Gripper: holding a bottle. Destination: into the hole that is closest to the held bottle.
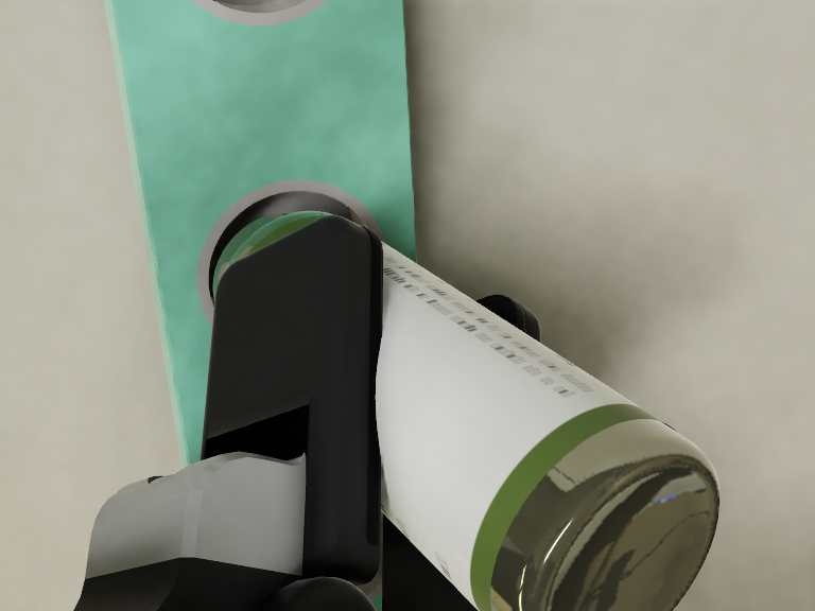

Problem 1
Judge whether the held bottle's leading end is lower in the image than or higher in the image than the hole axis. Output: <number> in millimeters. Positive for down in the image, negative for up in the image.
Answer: -1.6
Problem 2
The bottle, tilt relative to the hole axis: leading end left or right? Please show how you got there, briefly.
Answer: Leading end at (274, 276)
50 mm back along its center line: (500, 459)
If it were straight, that would be at (384, 452)
The difference has a component of 125.0 px right
At about 9.79 px/mm, that's 125.0 / 9.79 = 12.8 mm
Its back end leans asin(12.8 / 50) = 15° that way, so its leading end points left
Final answer: left
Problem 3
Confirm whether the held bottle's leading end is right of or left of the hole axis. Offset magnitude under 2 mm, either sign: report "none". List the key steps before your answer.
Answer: Leading end at (274, 276), hole at (295, 275)
Gap along the axis ≈ 3.7 mm
Pushed straight in, it lands at (269, 267)
Its miss has a component of 25.9 px left
Scale that way ≈ 6.96 px/mm
Offset = 25.9 / 6.96 = 3.7 mm
Final answer: left
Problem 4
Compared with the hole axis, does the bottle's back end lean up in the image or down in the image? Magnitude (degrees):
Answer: down, 5 degrees
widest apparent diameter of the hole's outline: 173 px
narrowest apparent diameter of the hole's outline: 158 px
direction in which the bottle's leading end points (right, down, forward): [-0.55, -0.39, 0.74]
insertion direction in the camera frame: [-0.32, -0.36, 0.88]
